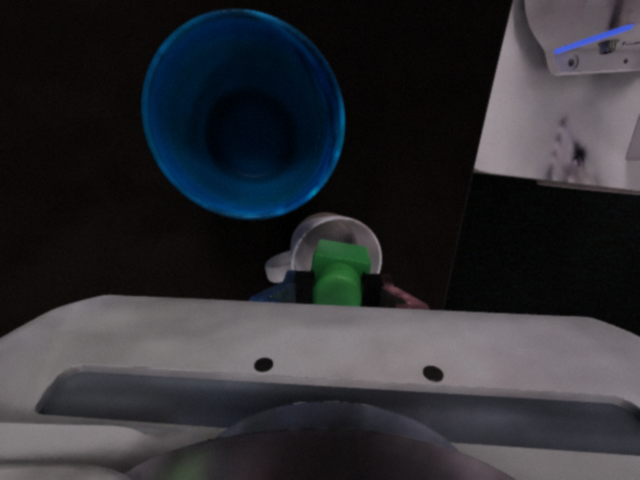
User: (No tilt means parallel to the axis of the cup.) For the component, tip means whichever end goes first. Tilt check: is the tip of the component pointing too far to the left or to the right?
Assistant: right

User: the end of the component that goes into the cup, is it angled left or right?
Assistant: right

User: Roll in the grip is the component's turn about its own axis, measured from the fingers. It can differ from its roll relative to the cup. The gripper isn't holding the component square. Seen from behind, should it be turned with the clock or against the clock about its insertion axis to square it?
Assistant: It should be turned against the clock.

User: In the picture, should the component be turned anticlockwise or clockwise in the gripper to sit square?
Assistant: anticlockwise
